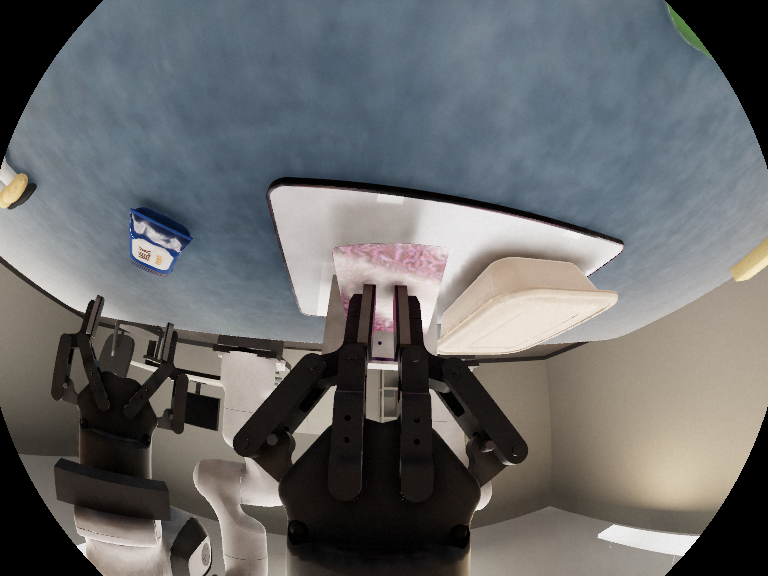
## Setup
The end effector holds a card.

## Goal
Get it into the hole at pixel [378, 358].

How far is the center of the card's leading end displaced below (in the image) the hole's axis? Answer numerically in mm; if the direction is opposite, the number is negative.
-16

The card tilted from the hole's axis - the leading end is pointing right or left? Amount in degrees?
Left, 1°

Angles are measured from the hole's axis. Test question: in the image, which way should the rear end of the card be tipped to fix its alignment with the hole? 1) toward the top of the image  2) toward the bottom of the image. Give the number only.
2

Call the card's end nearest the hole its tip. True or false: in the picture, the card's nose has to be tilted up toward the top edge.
True

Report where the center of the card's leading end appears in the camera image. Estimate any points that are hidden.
(387, 331)

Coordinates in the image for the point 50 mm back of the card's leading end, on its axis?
(389, 291)

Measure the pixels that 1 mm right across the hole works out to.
1.3

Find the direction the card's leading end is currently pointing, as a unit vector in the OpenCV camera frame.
[-0.01, 0.60, 0.80]

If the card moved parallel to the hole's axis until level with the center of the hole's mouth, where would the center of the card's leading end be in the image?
(387, 339)
